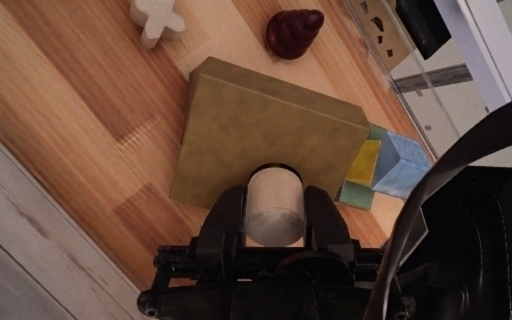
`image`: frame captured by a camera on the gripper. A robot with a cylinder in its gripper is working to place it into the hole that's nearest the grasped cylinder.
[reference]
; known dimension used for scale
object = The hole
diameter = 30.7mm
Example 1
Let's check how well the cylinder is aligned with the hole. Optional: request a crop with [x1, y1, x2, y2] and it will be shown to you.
[220, 130, 330, 240]
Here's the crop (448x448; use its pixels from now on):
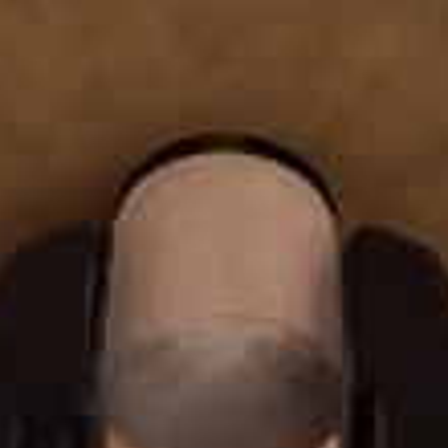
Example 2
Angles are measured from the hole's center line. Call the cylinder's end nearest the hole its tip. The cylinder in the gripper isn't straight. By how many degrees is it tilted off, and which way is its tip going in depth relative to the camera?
7°, tip toward the camera
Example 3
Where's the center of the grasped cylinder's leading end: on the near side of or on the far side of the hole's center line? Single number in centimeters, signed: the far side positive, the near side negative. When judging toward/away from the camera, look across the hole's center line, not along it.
-0.2
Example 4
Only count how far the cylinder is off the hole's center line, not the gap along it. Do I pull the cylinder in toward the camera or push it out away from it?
Push it out away from the camera, 2 mm.
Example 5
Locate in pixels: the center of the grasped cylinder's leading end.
[224, 234]
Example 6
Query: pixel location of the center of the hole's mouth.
[224, 229]
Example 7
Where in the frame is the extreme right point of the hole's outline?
[337, 233]
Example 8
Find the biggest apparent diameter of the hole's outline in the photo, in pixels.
227 px
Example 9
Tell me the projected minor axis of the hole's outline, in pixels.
185 px
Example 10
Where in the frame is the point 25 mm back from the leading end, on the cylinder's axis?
[223, 373]
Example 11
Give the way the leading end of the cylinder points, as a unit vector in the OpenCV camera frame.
[0.04, -0.61, 0.79]
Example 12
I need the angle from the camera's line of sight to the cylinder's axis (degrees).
42 deg
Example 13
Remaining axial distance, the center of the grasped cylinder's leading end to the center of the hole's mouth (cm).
0.4 cm
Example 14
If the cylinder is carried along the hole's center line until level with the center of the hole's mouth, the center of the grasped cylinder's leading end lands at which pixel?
[224, 215]
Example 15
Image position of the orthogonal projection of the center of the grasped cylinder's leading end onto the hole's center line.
[223, 247]
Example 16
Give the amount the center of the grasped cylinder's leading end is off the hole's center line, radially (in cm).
0.2 cm
